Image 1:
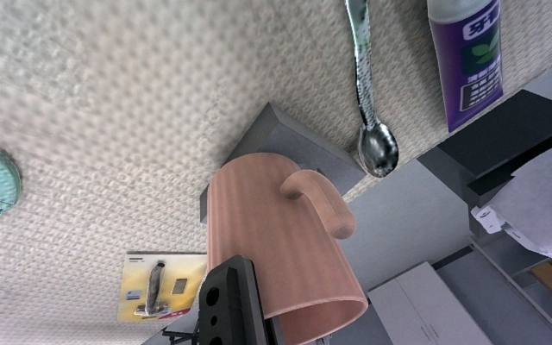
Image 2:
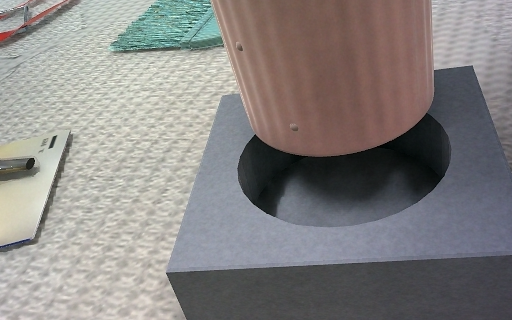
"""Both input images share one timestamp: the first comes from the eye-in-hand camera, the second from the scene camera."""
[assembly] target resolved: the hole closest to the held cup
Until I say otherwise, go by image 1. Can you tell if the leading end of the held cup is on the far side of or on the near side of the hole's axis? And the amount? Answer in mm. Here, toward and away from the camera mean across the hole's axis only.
Near side, 24.9 mm
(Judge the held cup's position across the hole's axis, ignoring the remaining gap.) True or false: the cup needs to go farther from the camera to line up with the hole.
True
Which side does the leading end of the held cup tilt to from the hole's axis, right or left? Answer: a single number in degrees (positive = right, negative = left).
1
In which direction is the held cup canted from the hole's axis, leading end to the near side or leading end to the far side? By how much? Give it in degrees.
Near side, 1°
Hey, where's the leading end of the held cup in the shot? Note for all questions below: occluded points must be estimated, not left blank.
[257, 189]
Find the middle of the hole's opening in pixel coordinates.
[287, 198]
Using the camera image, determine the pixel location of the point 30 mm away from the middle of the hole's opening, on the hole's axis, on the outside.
[298, 226]
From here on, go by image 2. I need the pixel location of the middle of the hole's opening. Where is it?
[339, 152]
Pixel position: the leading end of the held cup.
[339, 102]
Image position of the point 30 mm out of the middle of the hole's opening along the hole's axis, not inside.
[328, 81]
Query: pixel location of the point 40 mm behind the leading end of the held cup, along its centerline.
[322, 11]
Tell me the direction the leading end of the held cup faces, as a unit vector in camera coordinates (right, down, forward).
[0.23, 0.79, 0.57]
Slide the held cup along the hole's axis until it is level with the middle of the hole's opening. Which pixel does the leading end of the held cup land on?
[339, 105]
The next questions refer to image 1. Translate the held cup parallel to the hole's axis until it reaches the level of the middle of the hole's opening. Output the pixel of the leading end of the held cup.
[256, 188]
